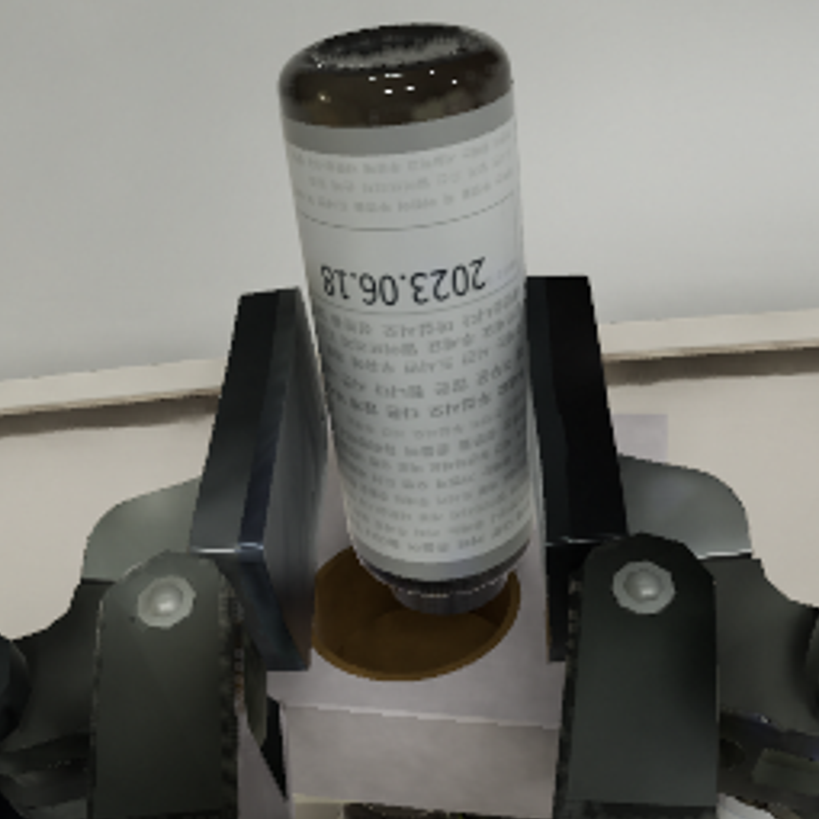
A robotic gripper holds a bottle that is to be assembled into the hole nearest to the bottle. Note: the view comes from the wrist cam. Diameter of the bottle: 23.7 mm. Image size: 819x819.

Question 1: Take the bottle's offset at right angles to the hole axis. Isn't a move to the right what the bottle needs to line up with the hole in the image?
No
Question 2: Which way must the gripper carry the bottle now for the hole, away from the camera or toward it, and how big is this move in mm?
Away from the camera, 8.7 mm.
